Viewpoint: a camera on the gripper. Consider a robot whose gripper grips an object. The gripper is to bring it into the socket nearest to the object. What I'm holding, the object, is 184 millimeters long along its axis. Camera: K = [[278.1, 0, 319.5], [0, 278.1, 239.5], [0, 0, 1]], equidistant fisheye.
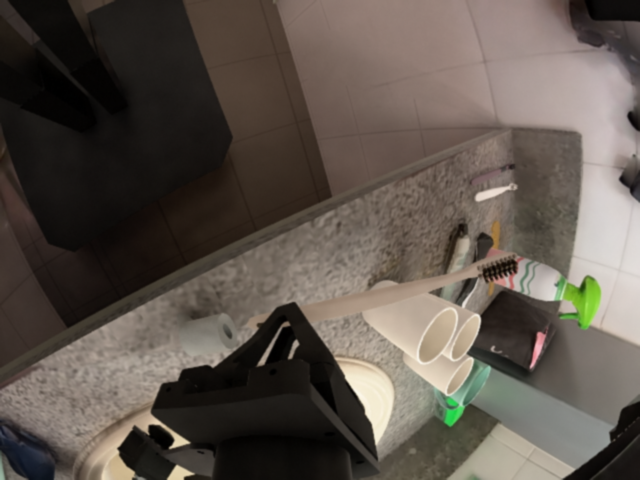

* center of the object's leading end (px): (249,324)
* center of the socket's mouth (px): (227,331)
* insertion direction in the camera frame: [-0.95, 0.30, 0.11]
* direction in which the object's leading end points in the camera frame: [-0.92, 0.28, 0.28]
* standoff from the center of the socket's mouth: 19.1 mm
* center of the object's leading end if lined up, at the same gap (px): (249,326)
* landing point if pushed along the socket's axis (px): (226,329)
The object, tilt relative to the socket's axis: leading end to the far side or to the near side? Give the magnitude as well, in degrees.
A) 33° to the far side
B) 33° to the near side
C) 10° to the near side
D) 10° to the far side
D
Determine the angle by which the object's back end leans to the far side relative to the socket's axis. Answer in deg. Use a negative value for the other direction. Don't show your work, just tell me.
-10
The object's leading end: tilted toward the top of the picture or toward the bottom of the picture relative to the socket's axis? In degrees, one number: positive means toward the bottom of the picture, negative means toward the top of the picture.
-3
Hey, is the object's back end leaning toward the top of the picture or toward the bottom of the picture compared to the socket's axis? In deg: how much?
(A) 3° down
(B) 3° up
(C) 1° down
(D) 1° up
A
